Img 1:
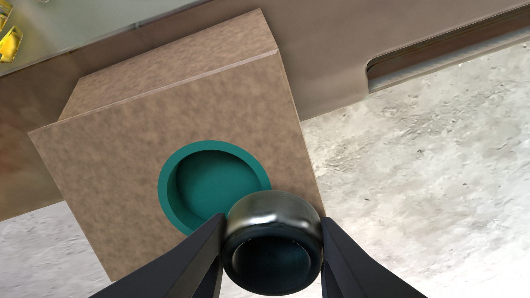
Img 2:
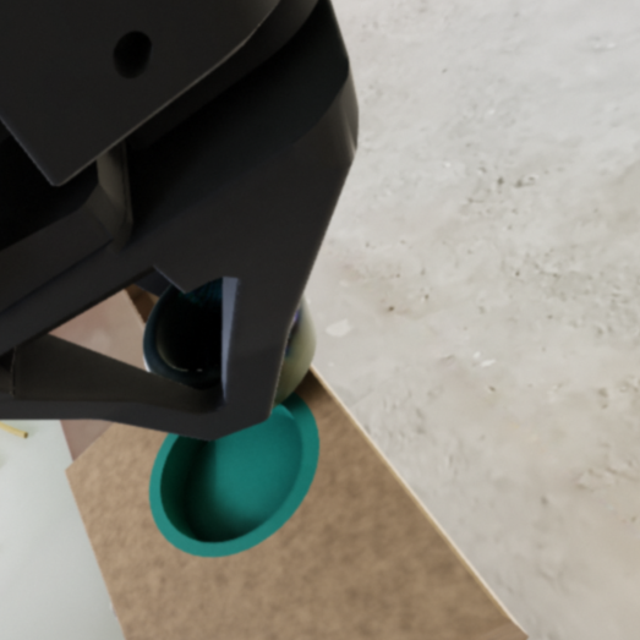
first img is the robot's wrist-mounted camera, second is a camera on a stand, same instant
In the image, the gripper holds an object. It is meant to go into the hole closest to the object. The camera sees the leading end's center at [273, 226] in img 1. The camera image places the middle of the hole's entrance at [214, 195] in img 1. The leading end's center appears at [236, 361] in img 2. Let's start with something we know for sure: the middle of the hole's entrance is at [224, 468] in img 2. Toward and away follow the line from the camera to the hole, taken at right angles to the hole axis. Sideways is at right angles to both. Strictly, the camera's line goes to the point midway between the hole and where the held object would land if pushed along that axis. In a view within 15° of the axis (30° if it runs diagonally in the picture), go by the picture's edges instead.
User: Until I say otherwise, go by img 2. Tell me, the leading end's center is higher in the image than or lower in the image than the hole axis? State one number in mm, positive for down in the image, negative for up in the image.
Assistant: -20.0
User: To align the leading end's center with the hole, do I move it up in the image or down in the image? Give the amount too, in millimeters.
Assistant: 20.0 mm down
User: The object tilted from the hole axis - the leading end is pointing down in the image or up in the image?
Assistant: Down
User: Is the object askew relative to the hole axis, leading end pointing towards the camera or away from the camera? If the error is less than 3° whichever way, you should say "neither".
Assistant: Away
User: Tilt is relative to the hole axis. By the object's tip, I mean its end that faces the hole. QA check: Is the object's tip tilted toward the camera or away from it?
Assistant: The tip is tilted 6° away from the camera.
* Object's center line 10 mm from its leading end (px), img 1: [272, 247]
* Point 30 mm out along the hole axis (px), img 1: [193, 242]
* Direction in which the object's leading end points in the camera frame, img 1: [0.06, -0.49, 0.87]
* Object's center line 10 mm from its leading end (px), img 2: [222, 337]
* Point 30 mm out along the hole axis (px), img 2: [150, 418]
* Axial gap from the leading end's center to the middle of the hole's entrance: 5.2 mm
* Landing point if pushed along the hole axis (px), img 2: [247, 371]
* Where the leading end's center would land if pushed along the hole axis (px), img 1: [273, 219]
